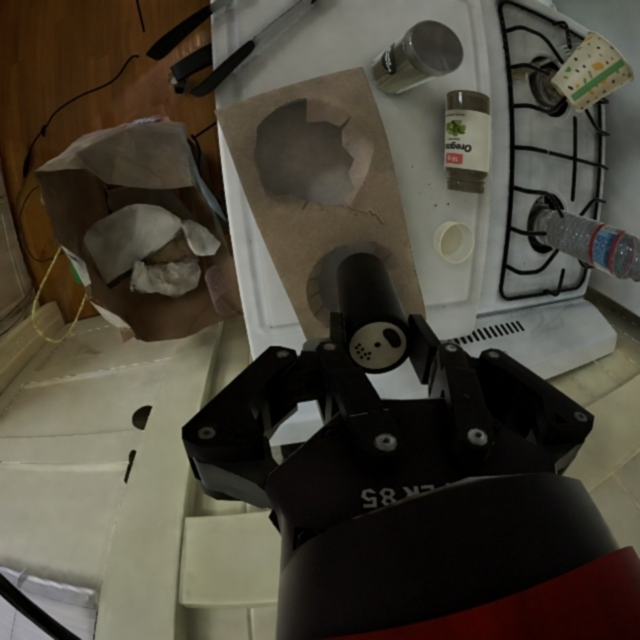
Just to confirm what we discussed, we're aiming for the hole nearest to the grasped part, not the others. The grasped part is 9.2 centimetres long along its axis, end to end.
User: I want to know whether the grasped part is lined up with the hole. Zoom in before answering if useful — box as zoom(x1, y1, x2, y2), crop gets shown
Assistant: zoom(270, 160, 470, 360)
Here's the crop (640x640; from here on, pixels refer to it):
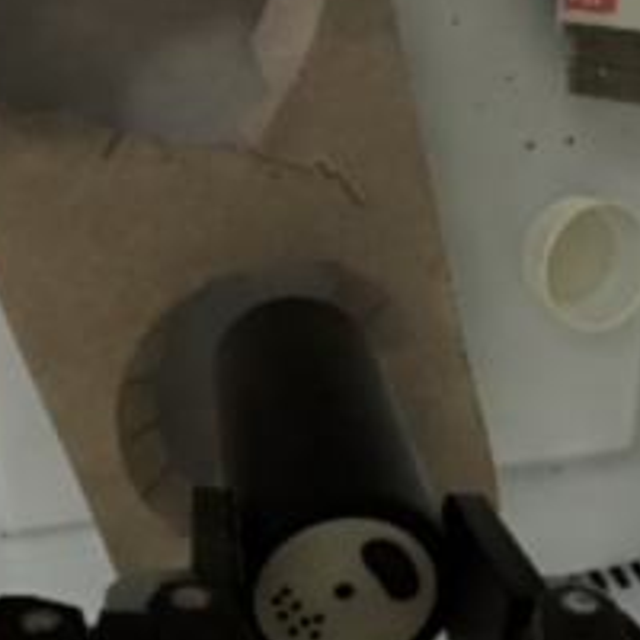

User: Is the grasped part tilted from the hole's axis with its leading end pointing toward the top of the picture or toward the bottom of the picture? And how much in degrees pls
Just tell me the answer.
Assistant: up, 3 degrees

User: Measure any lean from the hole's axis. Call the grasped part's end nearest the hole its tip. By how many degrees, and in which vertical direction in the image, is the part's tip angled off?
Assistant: 3° up

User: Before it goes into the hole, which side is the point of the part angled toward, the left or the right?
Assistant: It's angled toward the right.

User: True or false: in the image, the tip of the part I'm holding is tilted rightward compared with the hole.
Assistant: True

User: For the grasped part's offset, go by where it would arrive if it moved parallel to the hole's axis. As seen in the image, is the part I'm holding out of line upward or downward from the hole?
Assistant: upward

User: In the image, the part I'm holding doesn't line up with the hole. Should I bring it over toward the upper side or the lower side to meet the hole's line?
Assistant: lower
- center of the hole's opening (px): (283, 414)
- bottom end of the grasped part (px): (293, 374)
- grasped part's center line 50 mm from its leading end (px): (317, 474)
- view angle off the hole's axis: 27 degrees
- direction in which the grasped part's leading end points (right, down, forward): [0.02, -0.51, 0.86]
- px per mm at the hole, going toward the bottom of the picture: 3.7
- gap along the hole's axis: 6 mm
